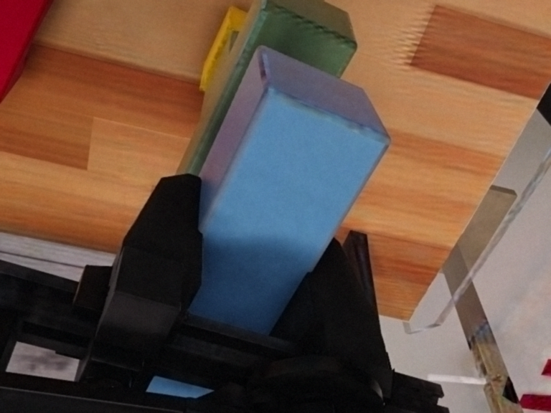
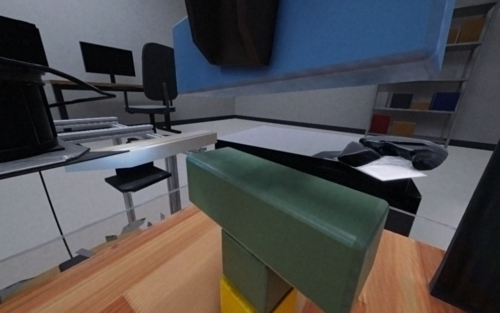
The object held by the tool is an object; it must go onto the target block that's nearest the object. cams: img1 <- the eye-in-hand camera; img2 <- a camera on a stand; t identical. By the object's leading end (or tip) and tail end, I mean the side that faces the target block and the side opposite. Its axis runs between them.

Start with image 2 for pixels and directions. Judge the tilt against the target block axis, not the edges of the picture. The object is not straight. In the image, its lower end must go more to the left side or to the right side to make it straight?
left

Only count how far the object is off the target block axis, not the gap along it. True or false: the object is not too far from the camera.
True

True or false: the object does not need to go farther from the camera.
False

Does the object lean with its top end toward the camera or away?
away

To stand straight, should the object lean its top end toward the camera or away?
toward

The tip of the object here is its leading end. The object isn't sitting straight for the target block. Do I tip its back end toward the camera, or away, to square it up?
Toward
